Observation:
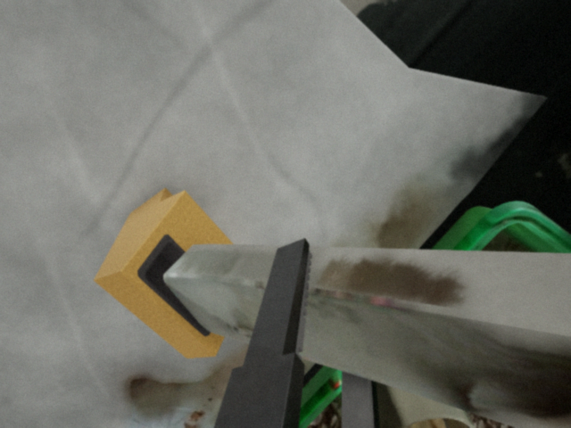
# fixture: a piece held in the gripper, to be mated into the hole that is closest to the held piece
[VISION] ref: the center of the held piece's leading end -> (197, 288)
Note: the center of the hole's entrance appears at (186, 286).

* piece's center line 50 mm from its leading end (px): (251, 298)
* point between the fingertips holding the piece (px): (328, 302)
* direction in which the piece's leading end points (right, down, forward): [-0.69, 0.04, 0.72]
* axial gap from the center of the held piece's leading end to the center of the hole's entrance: 13 mm
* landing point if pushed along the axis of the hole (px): (184, 291)

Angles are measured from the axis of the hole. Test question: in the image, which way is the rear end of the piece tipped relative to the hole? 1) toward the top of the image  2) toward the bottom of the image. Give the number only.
2

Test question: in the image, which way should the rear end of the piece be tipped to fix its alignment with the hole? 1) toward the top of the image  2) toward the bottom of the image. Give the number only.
1

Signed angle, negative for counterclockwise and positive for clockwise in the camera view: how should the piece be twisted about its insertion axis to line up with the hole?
-5°

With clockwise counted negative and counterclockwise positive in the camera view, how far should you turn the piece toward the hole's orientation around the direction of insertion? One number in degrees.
+5°

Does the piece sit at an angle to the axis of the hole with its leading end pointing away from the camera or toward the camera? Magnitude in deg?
away, 9 deg

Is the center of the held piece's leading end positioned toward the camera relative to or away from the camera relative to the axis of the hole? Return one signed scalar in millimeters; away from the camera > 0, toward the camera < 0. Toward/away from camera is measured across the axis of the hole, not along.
-3

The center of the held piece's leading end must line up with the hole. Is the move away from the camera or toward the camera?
away
